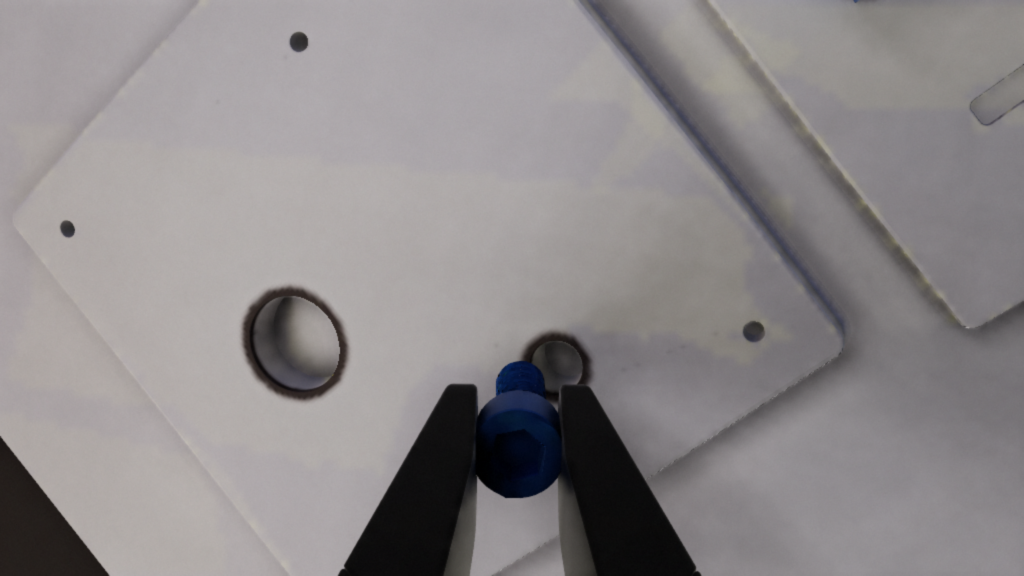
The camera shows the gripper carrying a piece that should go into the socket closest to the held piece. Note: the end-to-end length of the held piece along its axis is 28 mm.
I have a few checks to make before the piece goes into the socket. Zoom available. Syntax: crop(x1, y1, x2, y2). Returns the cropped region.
crop(380, 280, 630, 530)
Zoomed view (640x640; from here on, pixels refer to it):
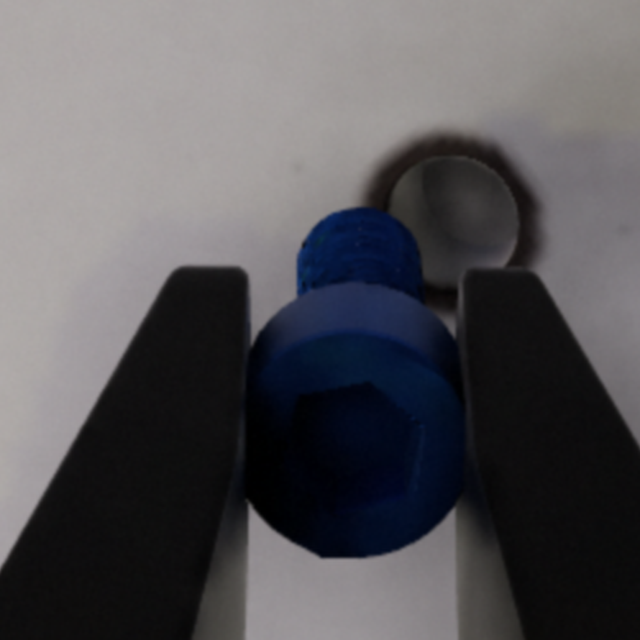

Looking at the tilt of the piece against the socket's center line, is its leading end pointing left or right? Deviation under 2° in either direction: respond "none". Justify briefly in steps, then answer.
Leading end at (359, 264)
20 mm back along its center line: (356, 386)
If it were straight, that would be at (260, 380)
The difference has a component of 93.1 px right
At about 17.57 px/mm, that's 93.1 / 17.57 = 5.3 mm
Its back end leans asin(5.3 / 20) = 15° that way, so its leading end points left
=> left

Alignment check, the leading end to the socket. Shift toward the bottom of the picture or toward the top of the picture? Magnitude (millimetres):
0.5 mm up
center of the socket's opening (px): (449, 225)
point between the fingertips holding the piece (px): (330, 326)
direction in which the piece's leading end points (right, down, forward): [0.02, -0.23, 0.97]
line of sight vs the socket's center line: 23°
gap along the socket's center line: 7.7 mm
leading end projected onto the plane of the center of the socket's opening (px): (391, 226)
